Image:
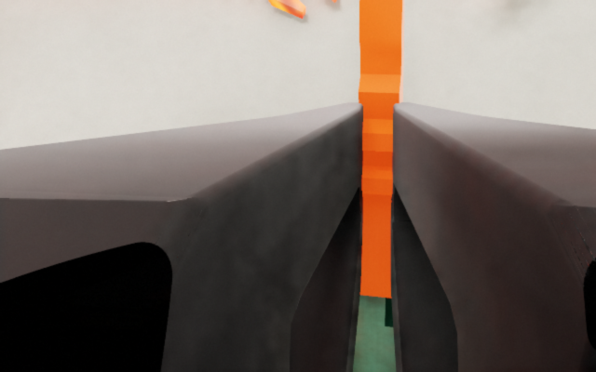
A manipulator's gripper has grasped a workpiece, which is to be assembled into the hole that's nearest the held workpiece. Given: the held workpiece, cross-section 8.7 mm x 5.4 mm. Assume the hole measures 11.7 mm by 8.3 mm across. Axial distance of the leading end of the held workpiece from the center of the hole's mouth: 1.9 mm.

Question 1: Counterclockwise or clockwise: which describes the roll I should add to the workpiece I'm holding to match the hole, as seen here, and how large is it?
Counterclockwise, 6°.

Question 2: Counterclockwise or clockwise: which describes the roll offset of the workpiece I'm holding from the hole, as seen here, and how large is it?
Clockwise, 6°.

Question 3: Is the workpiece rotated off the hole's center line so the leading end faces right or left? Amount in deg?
right, 4°

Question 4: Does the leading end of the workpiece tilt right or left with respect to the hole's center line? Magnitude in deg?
right, 4°

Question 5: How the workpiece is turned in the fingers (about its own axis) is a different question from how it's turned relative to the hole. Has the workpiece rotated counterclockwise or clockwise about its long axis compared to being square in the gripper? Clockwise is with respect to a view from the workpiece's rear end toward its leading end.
clockwise

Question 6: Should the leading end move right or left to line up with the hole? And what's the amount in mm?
right, 5.5 mm

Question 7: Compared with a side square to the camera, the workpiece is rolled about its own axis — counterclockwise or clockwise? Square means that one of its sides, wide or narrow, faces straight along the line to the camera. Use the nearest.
clockwise
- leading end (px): [377, 293]
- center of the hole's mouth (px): [412, 306]
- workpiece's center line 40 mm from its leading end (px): [380, 37]
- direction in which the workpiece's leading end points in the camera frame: [0.04, 0.90, 0.43]
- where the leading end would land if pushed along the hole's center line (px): [376, 303]
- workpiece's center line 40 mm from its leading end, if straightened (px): [404, 37]
